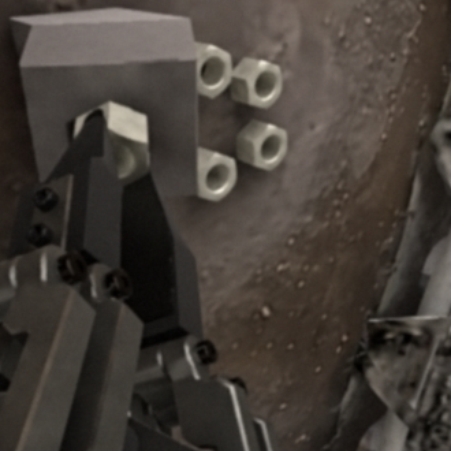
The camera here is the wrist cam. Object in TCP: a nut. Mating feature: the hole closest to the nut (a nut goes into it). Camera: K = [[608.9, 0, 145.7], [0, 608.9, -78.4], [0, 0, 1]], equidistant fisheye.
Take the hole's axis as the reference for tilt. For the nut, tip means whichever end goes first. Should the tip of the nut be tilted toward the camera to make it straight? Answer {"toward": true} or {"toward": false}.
{"toward": false}
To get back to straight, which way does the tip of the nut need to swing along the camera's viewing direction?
Away from the camera
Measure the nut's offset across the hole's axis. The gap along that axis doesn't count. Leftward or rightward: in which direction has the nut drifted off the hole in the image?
Rightward
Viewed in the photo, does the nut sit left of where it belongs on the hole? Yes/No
No
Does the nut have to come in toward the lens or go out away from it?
out
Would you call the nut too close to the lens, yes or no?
Yes
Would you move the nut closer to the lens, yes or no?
No
